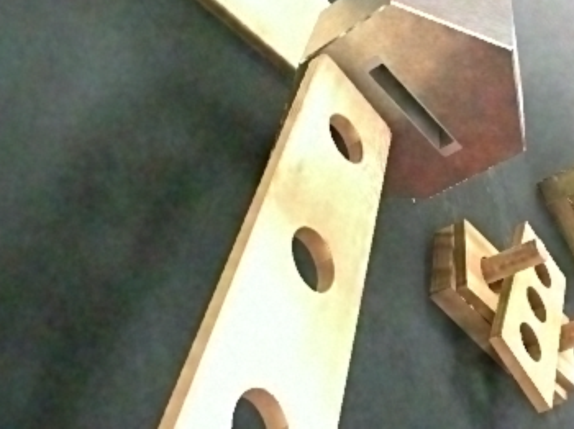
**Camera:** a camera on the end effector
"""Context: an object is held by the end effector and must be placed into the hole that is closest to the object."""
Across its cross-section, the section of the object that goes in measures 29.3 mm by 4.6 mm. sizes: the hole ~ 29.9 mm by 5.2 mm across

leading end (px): [352, 94]
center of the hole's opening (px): [411, 107]
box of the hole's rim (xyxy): [367, 63, 454, 149]
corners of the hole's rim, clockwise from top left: [367, 72], [382, 63], [454, 141], [439, 149]
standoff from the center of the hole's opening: 2 mm
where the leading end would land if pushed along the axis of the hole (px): [353, 89]
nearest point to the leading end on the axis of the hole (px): [410, 112]
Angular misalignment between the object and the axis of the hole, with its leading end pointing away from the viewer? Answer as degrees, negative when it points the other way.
3
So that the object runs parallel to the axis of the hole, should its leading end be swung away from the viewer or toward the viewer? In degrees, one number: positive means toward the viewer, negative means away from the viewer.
3
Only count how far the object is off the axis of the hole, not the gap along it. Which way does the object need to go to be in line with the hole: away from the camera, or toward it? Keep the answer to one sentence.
It needs to go away from the camera.
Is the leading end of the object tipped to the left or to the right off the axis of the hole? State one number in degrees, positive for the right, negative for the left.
0
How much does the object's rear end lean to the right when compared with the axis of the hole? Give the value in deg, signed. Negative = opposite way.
0
